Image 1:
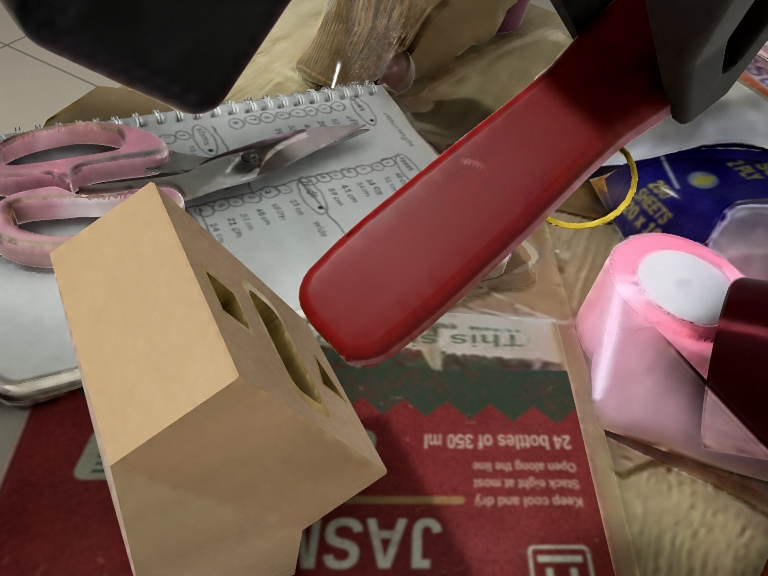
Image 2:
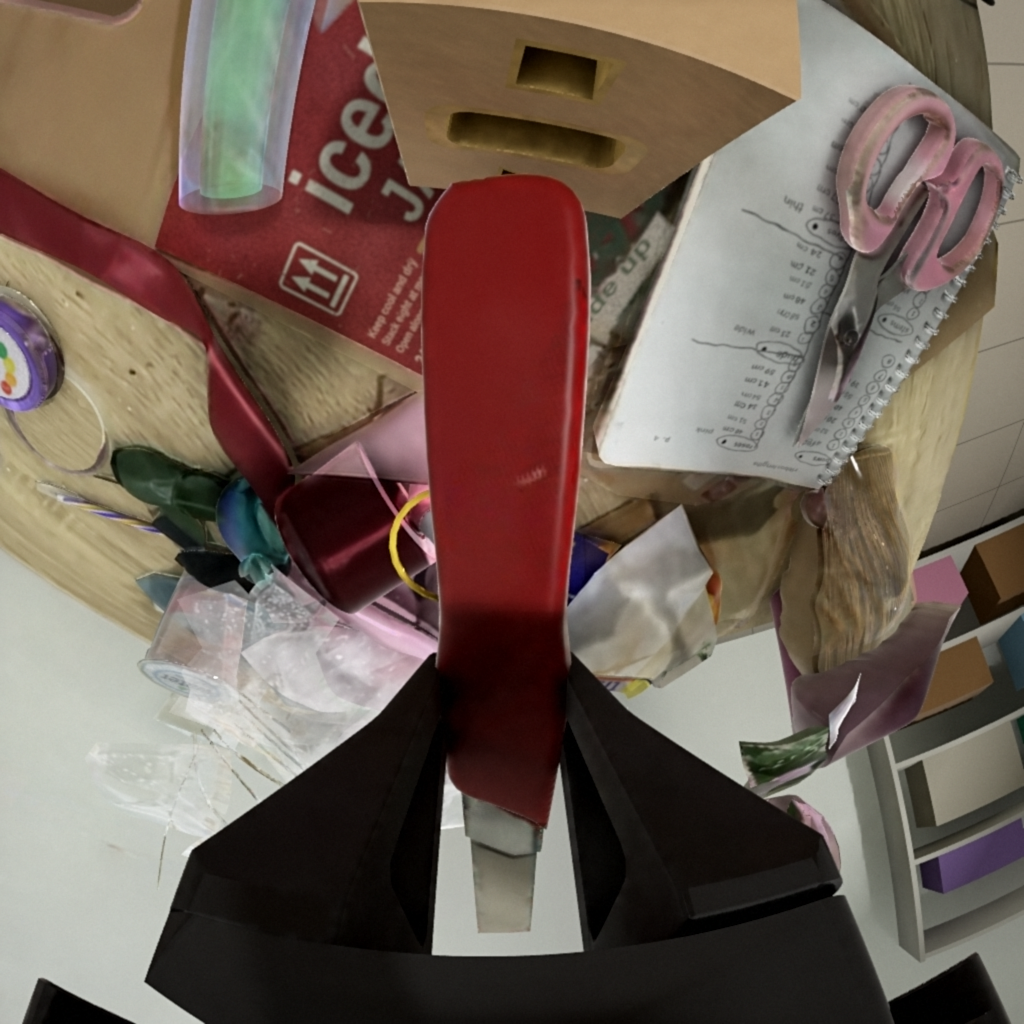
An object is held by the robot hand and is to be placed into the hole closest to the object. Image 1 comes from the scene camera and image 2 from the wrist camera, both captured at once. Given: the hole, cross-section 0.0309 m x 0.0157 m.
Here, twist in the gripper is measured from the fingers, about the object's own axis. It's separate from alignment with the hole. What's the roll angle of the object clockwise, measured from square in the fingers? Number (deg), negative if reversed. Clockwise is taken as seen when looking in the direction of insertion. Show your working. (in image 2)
Across its leading end, its midline runs from (454, 185) to (562, 179)
Square in the fingers, that would run from (452, 181) to (562, 183)
So it's rolled about 13° anticlockwise
Answer: -13
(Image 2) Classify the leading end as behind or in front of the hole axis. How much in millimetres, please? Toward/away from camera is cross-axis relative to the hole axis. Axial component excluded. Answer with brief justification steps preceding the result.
Image 2: leading end at (507, 181), hole at (534, 140)
Image 1: leading end at (323, 337), hole at (284, 345)
Let g be the gap along the axis, d the offset away from image 2's camera, and s the offset to the right in image 2
s ≈ -3.5 mm
In image 2 it looks 8.2 mm out along the axis: 0.91 g + 0.42 d + 0.01 s = 8.2
In image 1 it looks 3.5 mm across the axis (down is positive): 0.5 d - 0.86 s = 3.5
Solving: g = 8.6 mm, d = 1.0 mm
Answer: 1.0 mm behind
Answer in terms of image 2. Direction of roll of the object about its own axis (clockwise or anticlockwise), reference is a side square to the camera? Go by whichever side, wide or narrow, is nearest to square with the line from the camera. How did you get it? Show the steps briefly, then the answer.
Across its leading end, its midline runs from (454, 185) to (562, 179)
Square to the camera, that would run from (452, 182) to (562, 183)
So it's rolled about 11° anticlockwise
Answer: anticlockwise
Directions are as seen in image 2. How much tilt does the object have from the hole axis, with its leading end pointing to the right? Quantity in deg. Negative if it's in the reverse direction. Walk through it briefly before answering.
Leading end at (507, 181)
50 mm back along its center line: (505, 459)
If it were straight, that would be at (469, 456)
The difference has a component of 35.6 px to the right
At about 5.64 px/mm, that's 35.6 / 5.64 = 6.3 mm
Its tail end leans asin(6.3 / 50) = 7° that way, so its leading end points to the left
Answer: -7
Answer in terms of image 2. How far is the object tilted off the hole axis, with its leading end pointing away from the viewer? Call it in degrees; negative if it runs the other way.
1
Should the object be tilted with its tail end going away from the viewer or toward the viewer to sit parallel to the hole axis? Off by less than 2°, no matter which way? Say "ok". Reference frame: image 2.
ok
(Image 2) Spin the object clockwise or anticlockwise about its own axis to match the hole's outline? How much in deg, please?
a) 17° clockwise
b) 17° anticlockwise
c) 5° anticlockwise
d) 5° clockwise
a
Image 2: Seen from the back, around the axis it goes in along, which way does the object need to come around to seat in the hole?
Clockwise
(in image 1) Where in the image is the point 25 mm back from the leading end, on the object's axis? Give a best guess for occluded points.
(404, 266)
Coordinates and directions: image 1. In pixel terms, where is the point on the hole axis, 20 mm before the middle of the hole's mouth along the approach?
(355, 297)
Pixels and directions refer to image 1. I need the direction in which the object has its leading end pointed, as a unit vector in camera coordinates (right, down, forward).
[-0.75, 0.66, -0.01]
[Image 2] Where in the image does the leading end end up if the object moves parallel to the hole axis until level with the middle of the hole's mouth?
(514, 139)
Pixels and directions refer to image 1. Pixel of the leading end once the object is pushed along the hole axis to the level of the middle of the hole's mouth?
(292, 358)
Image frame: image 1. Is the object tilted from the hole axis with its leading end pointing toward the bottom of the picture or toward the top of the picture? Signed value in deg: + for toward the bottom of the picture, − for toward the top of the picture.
7
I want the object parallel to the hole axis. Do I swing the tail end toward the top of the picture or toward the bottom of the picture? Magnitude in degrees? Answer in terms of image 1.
7° down
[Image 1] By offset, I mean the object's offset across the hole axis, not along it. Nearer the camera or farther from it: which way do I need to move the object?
Farther from it.
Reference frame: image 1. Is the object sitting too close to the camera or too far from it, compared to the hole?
Too close
